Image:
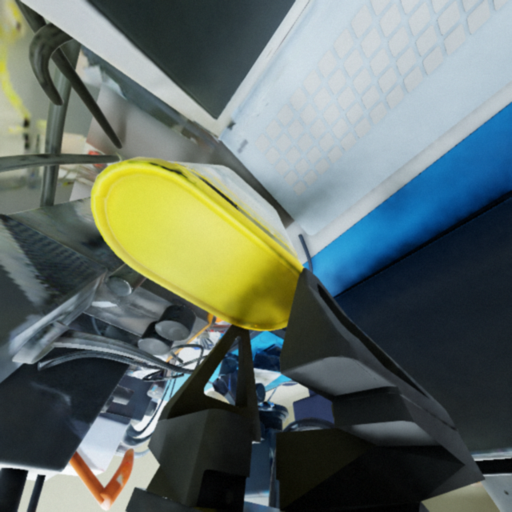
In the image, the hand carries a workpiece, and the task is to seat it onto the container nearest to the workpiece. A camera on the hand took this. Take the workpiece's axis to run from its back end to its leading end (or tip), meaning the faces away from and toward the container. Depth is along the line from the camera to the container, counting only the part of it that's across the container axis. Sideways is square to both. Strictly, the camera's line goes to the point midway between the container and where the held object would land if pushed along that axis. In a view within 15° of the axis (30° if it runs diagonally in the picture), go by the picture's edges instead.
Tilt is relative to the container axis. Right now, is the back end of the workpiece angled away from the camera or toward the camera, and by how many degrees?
Away from the camera, 5 degrees
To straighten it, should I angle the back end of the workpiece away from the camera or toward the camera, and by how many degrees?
Toward the camera, 5 degrees
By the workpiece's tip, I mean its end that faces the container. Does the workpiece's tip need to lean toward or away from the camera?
It needs to lean away from the camera.
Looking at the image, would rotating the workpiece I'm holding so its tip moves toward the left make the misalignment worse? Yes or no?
No
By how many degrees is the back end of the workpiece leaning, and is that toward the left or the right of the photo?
2°, toward the left.
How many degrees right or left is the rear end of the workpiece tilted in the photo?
2° left.
